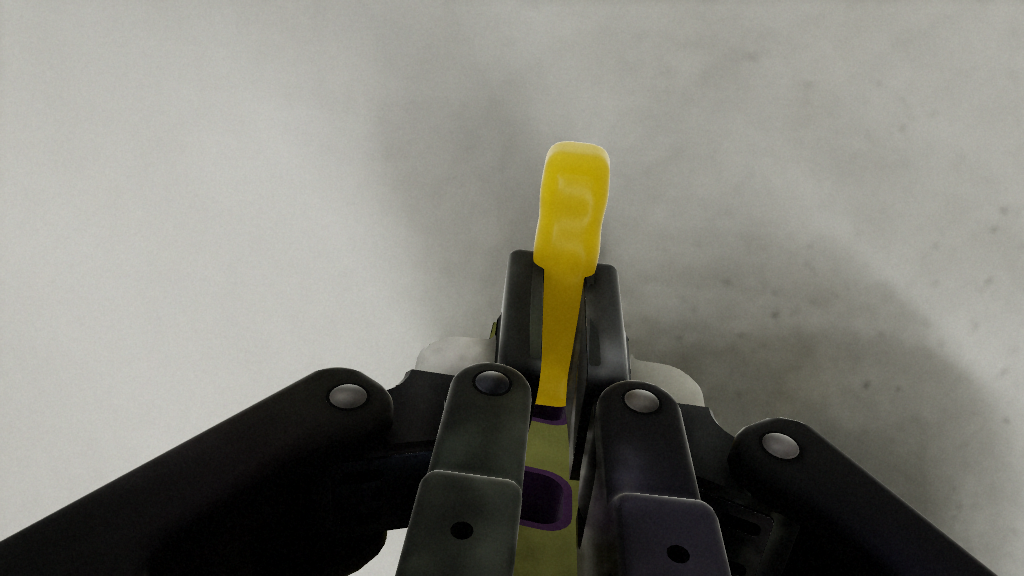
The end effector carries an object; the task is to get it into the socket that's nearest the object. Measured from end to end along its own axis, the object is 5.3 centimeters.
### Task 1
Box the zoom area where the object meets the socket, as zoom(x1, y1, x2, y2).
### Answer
zoom(360, 176, 760, 576)
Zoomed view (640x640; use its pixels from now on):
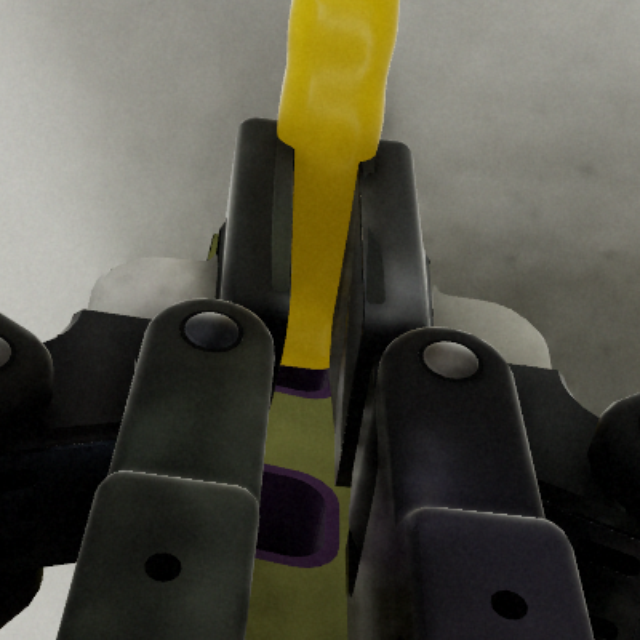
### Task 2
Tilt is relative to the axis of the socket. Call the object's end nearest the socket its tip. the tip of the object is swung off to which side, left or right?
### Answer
right
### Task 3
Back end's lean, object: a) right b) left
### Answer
b
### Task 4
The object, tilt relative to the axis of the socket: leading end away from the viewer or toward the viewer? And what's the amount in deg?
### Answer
away, 9°
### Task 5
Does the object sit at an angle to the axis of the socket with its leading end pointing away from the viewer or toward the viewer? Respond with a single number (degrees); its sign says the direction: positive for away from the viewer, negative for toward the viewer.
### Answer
9
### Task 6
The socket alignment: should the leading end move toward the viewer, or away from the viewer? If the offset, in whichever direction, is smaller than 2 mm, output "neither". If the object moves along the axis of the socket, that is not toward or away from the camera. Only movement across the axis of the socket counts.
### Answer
toward
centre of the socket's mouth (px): [260, 508]
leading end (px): [298, 349]
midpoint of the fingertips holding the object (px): [315, 206]
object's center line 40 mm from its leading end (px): [336, 64]
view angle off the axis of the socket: 55°
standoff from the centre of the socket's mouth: 22.1 mm
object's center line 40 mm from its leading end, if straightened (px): [374, 52]
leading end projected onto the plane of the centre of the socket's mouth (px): [262, 493]
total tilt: 11°
